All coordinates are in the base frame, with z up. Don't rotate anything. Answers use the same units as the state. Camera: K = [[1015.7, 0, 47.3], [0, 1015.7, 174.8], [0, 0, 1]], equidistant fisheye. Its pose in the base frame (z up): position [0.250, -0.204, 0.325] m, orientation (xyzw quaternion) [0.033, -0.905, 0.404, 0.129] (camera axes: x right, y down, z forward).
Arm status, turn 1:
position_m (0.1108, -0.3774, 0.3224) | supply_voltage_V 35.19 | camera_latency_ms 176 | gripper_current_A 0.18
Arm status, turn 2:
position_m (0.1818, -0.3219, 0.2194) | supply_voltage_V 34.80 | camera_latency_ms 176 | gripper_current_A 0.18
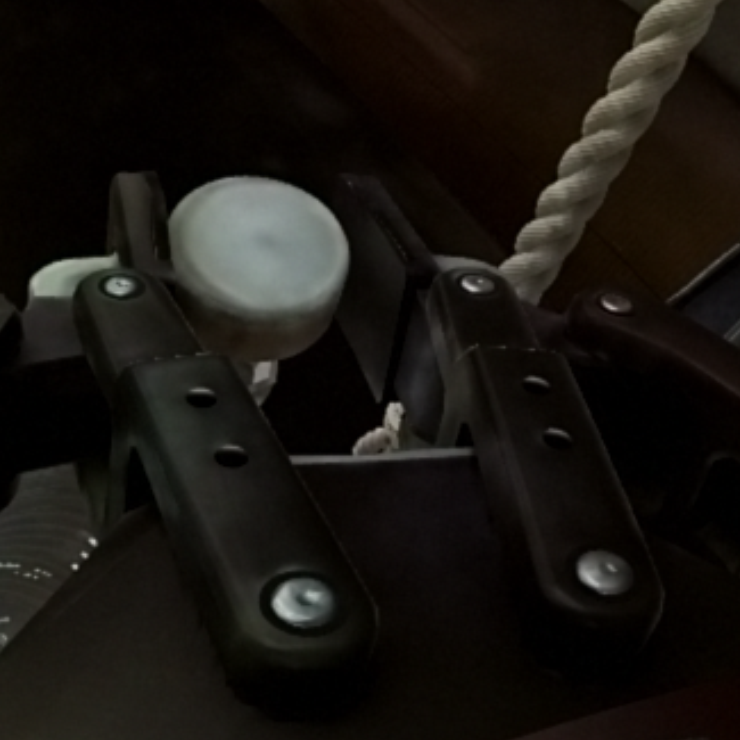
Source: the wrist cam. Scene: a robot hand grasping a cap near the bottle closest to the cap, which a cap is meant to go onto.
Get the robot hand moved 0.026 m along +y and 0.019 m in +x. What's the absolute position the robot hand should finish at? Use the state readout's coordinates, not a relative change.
(0.2008, -0.2959, 0.2194)

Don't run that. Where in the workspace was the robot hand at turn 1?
(0.1108, -0.3774, 0.3224)

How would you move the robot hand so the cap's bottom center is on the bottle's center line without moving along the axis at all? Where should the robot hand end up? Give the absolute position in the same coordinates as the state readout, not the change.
(0.1782, -0.3259, 0.2194)
